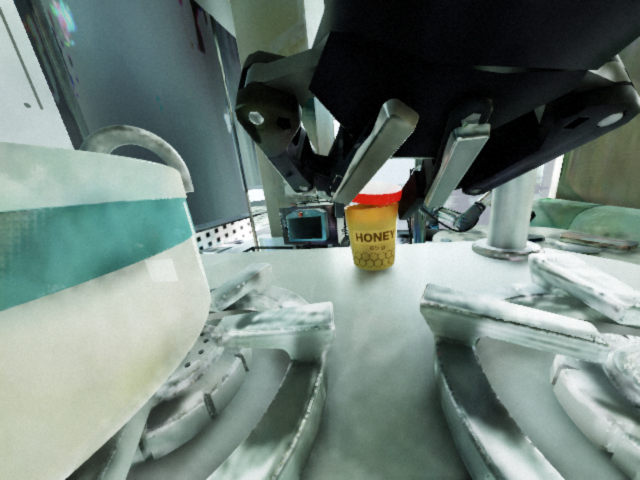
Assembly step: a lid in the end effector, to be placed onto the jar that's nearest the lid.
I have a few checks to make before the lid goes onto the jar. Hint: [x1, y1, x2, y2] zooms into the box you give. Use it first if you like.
[320, 160, 420, 260]
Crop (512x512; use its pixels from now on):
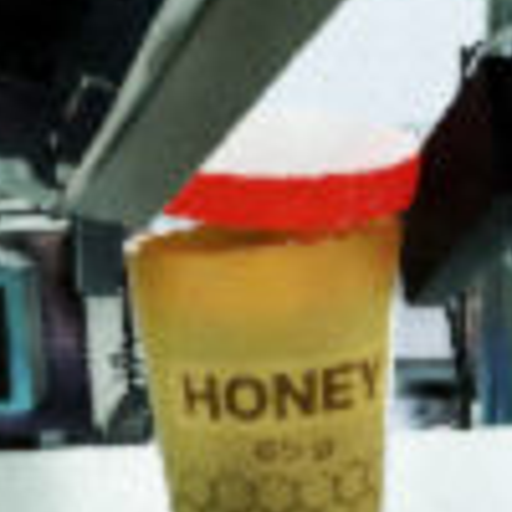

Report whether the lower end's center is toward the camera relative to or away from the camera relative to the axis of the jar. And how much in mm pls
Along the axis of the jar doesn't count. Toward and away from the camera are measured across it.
Unclear from this view: somewhere between 25.0 mm toward and 5.0 mm away. A closer look or another angle would help.

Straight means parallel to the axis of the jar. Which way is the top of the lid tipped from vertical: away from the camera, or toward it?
toward

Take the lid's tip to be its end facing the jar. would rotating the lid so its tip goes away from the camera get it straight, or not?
no

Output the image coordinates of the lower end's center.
(255, 183)

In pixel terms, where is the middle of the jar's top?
(257, 230)

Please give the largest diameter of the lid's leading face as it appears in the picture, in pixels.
313 px

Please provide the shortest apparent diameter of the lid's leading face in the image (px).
82 px

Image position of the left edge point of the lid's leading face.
(103, 178)

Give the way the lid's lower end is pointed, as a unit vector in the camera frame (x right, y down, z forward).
[0.02, 0.89, 0.46]

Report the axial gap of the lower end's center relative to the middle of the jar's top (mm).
7.7 mm

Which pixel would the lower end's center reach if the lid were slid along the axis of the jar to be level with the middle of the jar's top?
(257, 230)
